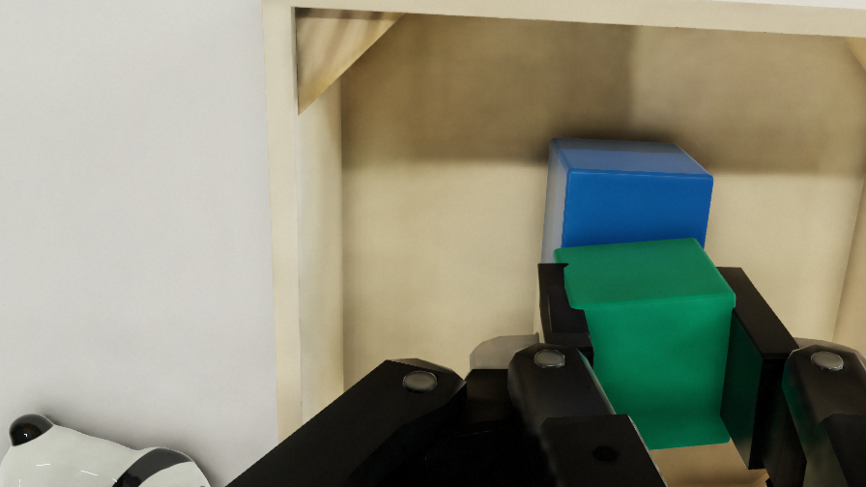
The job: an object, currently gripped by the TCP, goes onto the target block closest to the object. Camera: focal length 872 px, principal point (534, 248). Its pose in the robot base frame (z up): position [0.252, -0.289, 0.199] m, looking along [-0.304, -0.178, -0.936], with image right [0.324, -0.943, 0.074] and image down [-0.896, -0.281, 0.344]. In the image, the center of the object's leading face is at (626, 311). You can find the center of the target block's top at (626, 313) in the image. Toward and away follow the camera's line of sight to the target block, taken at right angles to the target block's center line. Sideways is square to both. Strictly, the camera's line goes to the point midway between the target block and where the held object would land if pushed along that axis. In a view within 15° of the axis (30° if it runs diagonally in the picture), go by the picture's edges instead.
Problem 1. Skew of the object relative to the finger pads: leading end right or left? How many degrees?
1° left
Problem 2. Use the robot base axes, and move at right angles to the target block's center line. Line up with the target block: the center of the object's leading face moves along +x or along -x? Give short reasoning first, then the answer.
Move right ≈ -0.2 mm, along [0.66, -0.75, 0.00]
Move to the far side ≈ 1.0 mm, along [-0.75, -0.66, 0.00]
x: -0.2 × 0.66 + 1.0 × -0.75 = -0.9 mm
Final answer: -x
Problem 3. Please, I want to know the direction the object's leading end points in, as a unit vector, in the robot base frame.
[0.01, 0.00, -1.00]
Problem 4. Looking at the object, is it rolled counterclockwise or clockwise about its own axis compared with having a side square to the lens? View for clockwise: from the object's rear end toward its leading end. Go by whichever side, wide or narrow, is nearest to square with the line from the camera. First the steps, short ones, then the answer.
Across its leading end, its midline runs from (555, 316) to (696, 305)
Square to the camera, that would run from (560, 337) to (692, 284)
So it's rolled about 19° clockwise
Final answer: clockwise
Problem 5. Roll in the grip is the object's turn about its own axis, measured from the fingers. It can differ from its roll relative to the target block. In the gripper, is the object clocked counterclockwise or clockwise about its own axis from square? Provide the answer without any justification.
counterclockwise
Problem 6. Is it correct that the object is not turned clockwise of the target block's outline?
Yes
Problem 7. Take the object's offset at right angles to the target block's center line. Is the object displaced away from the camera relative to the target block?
No
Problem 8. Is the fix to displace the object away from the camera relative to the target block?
Yes
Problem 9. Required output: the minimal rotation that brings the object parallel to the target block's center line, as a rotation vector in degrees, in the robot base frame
[0, 0, 0]
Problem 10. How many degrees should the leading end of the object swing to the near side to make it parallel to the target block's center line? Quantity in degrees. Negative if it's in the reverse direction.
-1
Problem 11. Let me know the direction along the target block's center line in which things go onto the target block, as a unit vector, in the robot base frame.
[0.00, 0.00, -1.00]
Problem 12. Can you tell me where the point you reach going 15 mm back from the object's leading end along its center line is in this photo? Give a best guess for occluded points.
(640, 344)
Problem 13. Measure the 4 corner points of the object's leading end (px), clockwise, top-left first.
(552, 247), (697, 236), (695, 370), (558, 381)
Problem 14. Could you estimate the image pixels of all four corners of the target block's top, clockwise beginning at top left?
(566, 169), (716, 175), (679, 441), (545, 439)
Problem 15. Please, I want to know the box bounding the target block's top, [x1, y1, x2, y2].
[545, 169, 716, 441]
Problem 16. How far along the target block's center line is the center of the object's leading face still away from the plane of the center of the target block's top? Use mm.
0.7 mm
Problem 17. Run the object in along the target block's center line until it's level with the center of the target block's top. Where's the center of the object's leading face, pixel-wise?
(625, 309)
